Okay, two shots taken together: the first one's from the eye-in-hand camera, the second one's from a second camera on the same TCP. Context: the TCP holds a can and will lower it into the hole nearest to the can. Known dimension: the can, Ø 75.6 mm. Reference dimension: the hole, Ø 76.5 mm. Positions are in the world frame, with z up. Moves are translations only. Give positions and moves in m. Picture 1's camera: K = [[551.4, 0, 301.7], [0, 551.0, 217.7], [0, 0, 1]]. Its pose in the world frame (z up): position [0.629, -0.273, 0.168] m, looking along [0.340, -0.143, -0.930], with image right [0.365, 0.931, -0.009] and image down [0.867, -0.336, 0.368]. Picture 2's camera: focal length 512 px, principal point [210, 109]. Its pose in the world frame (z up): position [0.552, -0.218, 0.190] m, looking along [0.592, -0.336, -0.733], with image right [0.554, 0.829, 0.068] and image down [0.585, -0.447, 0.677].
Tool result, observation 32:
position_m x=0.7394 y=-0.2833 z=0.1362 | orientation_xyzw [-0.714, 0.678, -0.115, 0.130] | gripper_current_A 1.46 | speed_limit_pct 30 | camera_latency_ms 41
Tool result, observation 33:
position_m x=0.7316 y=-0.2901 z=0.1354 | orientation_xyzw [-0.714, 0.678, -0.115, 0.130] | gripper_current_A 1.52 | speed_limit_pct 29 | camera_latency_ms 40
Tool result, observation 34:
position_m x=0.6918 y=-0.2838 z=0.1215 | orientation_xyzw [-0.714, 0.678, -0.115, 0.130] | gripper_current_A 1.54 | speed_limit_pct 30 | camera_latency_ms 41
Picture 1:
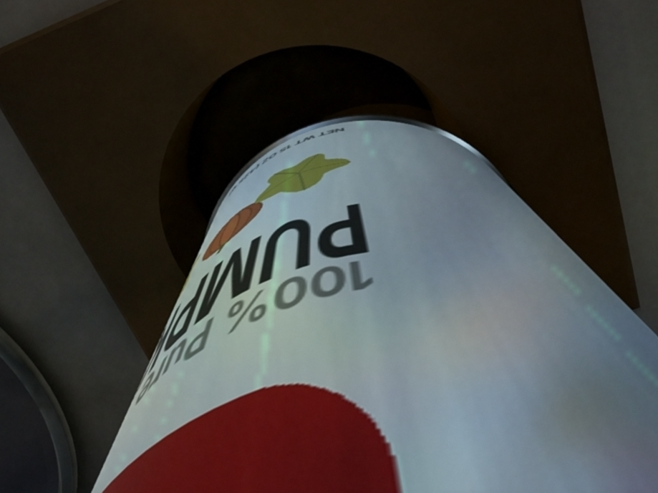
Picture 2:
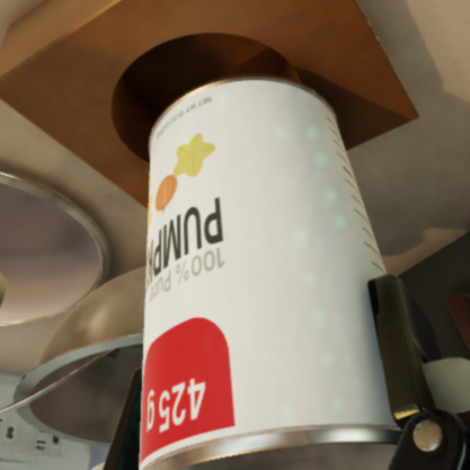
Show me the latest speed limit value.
30%
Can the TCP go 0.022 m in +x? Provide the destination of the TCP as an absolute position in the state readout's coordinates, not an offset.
x=0.7138 y=-0.2838 z=0.1215
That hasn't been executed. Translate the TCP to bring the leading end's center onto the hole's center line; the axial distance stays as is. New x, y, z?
x=0.6761 y=-0.2896 z=0.1215
